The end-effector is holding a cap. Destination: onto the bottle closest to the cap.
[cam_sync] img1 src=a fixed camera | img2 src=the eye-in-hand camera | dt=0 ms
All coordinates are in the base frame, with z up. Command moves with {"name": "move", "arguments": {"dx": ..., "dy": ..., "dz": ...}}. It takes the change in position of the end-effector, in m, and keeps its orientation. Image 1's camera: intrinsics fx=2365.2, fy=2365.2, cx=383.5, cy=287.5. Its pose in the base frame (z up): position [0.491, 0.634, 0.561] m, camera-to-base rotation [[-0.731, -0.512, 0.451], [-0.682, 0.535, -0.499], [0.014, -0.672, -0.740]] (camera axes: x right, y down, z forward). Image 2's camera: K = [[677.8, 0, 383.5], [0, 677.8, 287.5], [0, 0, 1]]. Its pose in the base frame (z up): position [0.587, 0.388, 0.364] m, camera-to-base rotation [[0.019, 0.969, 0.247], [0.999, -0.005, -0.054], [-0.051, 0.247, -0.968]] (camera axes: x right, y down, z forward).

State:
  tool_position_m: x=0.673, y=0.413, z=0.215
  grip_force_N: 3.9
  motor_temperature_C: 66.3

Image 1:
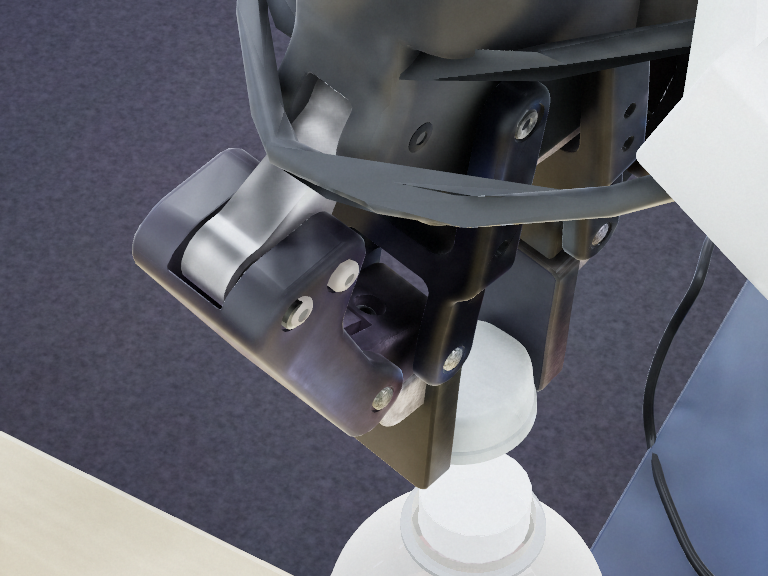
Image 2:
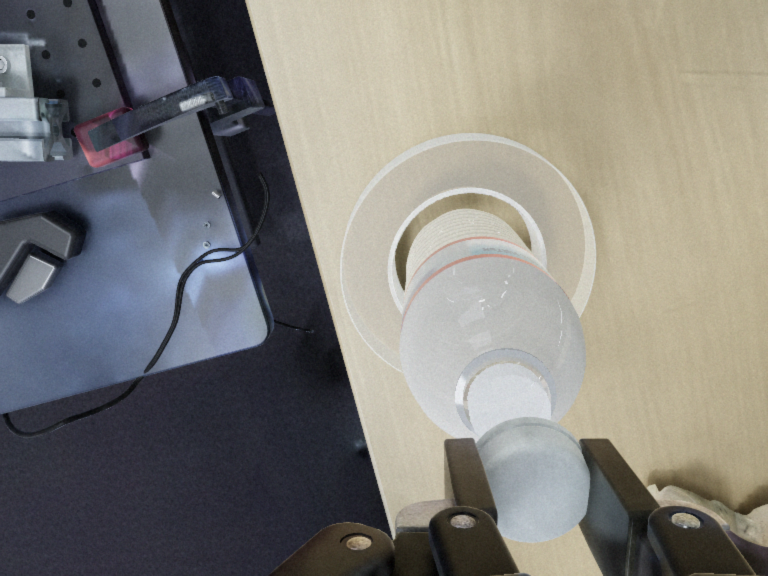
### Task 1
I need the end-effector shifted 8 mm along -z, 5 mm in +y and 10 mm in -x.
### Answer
{"name": "move", "arguments": {"dx": -0.010, "dy": 0.005, "dz": -0.008}}

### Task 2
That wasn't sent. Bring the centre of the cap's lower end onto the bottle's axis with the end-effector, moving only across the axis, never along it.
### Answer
{"name": "move", "arguments": {"dx": -0.004, "dy": -0.001, "dz": 0.000}}
